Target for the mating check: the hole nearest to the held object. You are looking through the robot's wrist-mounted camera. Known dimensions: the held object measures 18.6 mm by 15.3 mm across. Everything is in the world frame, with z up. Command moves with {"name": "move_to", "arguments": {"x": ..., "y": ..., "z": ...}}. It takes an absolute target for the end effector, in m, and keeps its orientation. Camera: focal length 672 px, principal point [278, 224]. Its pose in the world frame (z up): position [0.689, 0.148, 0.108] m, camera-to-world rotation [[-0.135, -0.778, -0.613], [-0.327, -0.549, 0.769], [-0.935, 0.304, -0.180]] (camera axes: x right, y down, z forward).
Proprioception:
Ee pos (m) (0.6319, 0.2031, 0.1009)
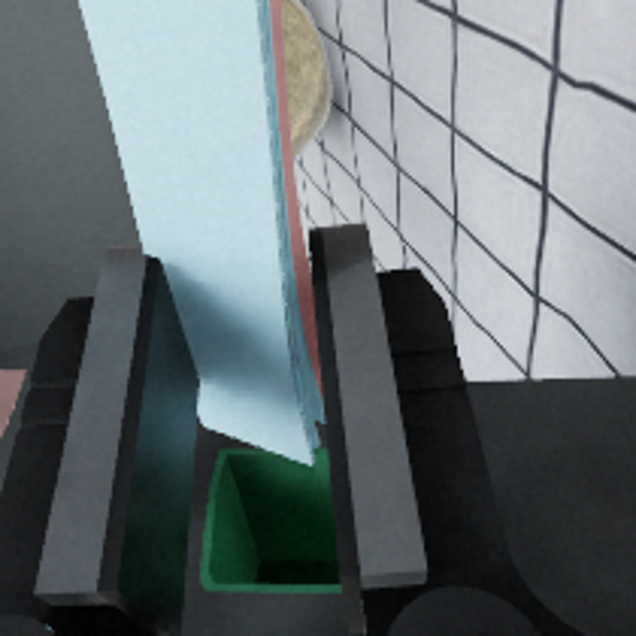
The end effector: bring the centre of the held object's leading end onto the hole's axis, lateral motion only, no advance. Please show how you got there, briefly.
Now at (0.6319, 0.2031, 0.1009)
Move by (0.0000, -0.0066, 0.0029)
x: 0.6319 + 0.0000 = 0.6319
y: 0.2031 - 0.0066 = 0.1965
z: 0.1009 + 0.0029 = 0.1038
So: {"name": "move_to", "arguments": {"x": 0.6319, "y": 0.1965, "z": 0.1038}}
